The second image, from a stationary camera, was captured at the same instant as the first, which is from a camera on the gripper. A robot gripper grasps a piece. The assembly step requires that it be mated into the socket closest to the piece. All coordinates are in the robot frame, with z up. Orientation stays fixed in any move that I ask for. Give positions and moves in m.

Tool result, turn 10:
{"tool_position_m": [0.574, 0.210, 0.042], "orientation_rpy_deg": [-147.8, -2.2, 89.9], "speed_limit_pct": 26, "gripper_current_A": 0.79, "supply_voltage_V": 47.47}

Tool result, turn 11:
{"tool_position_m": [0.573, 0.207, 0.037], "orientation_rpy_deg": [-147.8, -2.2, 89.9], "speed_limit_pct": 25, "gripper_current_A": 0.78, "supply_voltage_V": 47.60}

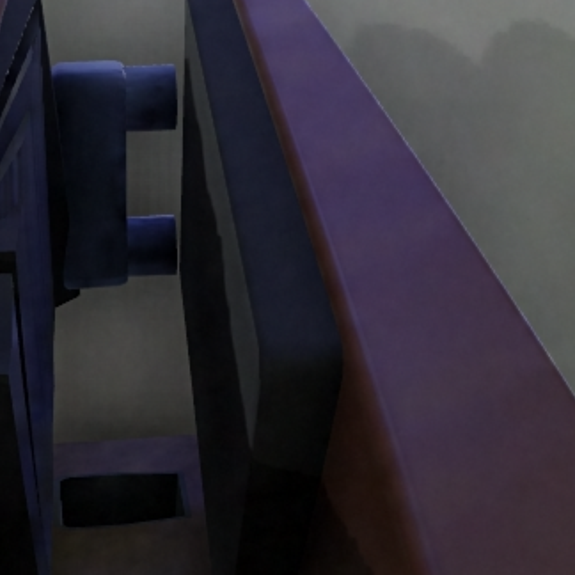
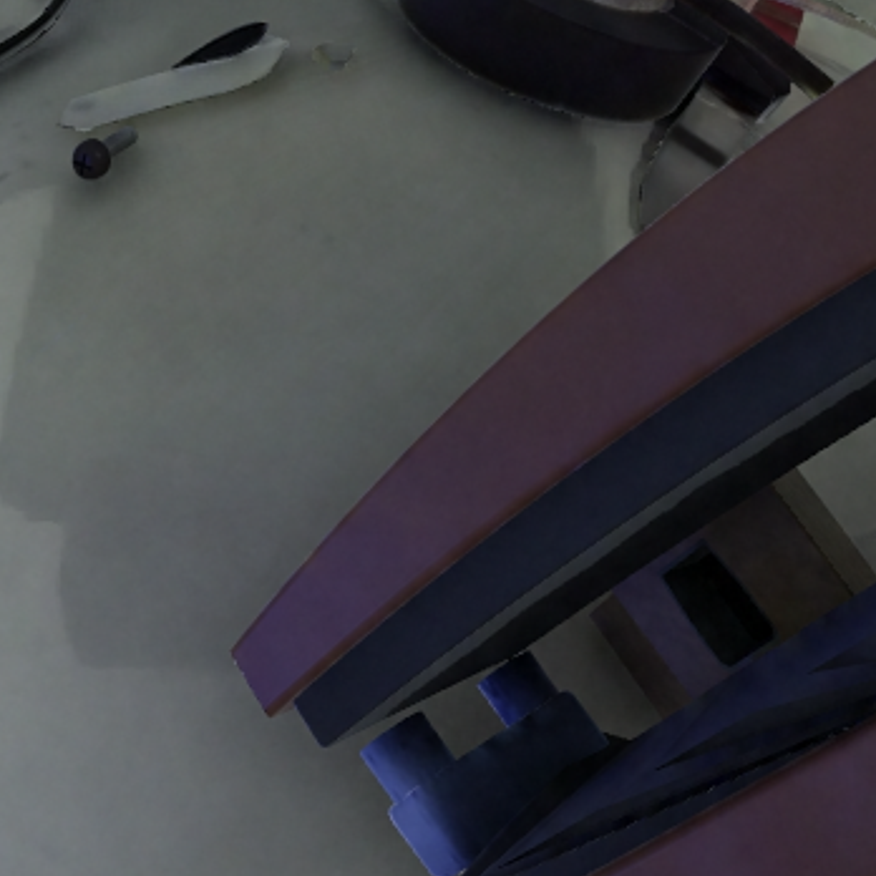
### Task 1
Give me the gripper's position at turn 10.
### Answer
[0.574, 0.210, 0.042]
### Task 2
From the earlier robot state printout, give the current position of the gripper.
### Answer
[0.573, 0.207, 0.037]
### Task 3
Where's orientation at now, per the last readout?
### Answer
[-147.8, -2.2, 89.9]
